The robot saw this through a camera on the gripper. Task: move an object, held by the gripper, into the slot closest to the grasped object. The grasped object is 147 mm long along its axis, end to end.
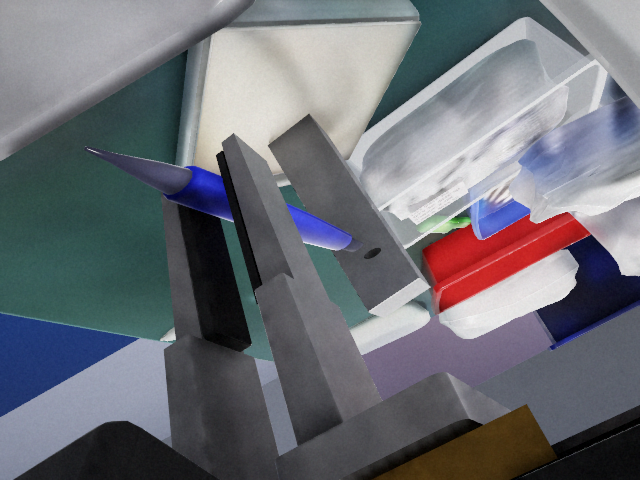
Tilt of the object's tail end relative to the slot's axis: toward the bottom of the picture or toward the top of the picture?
Down
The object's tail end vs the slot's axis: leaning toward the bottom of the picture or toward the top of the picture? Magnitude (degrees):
Down, 5 degrees
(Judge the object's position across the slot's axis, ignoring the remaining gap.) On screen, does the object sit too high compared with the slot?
Yes
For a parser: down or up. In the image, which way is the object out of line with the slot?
up
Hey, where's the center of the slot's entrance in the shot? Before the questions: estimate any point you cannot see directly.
(372, 253)
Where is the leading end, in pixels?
(358, 247)
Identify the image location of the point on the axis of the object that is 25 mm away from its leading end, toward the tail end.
(337, 240)
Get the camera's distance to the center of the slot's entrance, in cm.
23.2 cm
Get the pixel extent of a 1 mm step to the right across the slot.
2.1
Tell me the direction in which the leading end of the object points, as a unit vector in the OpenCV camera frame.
[0.39, 0.13, 0.91]
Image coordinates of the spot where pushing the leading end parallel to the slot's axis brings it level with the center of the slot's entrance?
(364, 252)
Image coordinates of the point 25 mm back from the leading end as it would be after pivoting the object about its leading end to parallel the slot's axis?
(339, 234)
